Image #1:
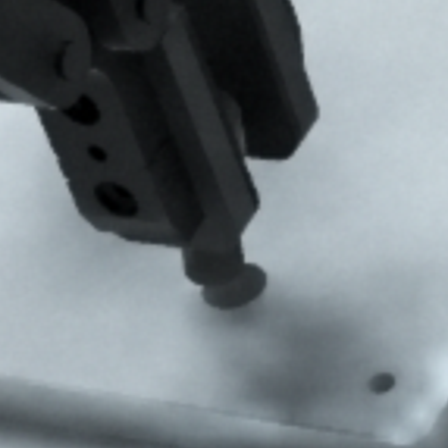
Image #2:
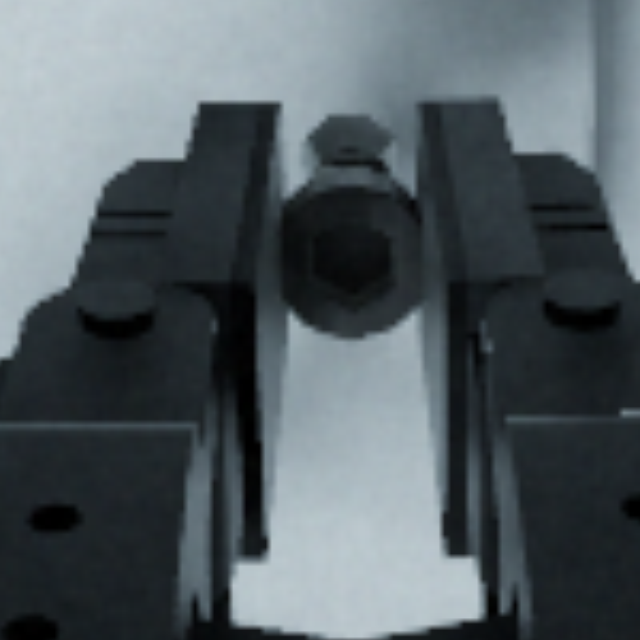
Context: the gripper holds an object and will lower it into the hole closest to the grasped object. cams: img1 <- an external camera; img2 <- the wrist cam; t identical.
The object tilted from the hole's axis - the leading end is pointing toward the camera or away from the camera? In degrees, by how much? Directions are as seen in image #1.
6.4 degrees away
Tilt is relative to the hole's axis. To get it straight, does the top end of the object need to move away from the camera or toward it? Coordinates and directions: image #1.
Away
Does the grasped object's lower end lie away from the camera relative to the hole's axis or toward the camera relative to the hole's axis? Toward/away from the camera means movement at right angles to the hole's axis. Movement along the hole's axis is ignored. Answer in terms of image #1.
away
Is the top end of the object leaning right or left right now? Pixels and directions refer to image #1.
Right
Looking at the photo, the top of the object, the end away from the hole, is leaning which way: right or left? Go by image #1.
right
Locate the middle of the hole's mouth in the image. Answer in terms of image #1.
(234, 285)
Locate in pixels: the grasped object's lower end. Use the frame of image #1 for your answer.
(214, 266)
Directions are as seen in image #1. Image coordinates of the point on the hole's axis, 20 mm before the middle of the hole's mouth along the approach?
(195, 174)
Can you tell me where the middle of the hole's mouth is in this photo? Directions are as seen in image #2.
(349, 159)
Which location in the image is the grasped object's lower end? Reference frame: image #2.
(351, 190)
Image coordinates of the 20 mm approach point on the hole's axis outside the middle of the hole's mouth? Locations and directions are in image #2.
(348, 242)
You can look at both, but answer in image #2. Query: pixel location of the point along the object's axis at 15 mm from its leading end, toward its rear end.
(351, 226)
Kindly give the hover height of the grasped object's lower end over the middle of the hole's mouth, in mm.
3.3
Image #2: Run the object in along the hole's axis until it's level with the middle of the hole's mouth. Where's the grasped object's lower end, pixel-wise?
(351, 178)
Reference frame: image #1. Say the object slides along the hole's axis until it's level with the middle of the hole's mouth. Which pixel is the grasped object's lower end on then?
(220, 284)
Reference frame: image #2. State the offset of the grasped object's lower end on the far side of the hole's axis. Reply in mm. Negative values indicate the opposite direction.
+2.0
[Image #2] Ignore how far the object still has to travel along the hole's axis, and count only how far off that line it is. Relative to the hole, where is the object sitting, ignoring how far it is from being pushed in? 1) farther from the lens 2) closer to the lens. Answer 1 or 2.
1
